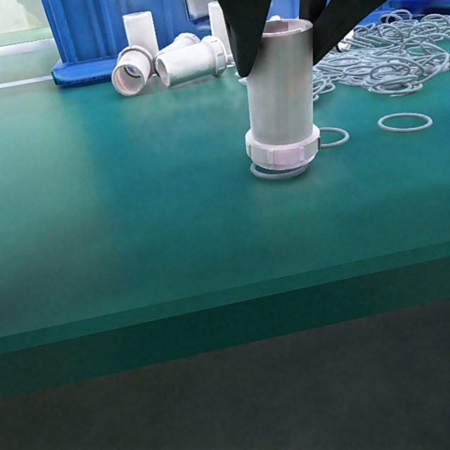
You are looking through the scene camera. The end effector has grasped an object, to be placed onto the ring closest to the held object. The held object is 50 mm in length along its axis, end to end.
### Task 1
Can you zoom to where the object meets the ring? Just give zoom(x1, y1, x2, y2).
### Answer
zoom(180, 10, 400, 230)
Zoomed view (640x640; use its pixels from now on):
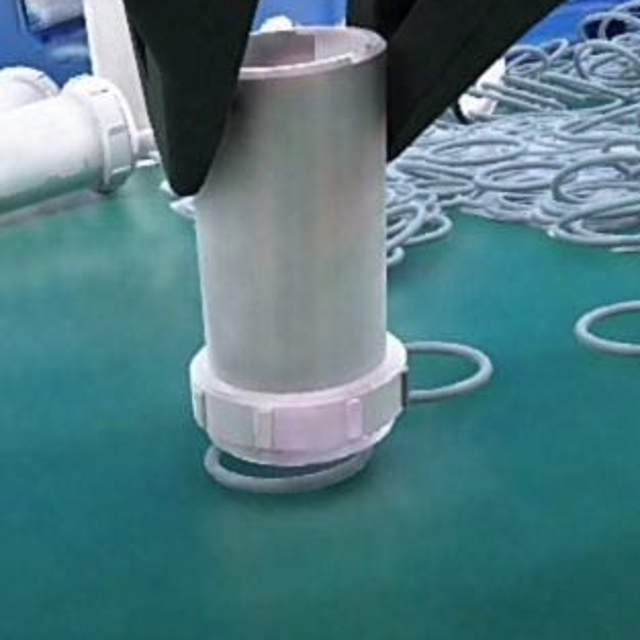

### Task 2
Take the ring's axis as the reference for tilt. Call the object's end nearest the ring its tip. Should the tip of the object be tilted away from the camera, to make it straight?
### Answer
No

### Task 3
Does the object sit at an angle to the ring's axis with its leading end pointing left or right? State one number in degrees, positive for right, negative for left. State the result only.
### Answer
-1

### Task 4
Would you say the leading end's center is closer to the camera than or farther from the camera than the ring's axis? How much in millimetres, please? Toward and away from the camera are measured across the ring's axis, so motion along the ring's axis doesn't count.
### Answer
farther, 0.5 mm

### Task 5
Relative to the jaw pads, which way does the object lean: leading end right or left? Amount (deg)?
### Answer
right, 1°

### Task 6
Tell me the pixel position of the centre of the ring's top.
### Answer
(287, 447)

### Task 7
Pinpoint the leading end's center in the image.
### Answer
(299, 423)

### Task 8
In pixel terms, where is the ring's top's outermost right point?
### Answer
(373, 439)

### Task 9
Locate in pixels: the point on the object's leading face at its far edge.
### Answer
(296, 384)

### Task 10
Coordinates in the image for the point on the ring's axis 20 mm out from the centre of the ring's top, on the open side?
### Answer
(277, 312)

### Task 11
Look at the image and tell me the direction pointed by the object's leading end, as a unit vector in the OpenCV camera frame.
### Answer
[0.12, 0.82, 0.57]

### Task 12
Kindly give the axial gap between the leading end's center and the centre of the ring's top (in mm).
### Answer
3.2 mm

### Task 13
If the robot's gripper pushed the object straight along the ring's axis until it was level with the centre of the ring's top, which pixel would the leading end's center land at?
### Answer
(301, 444)

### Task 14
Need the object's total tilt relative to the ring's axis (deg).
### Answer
4°

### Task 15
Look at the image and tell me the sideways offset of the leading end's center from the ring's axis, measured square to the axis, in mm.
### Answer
2.0 mm
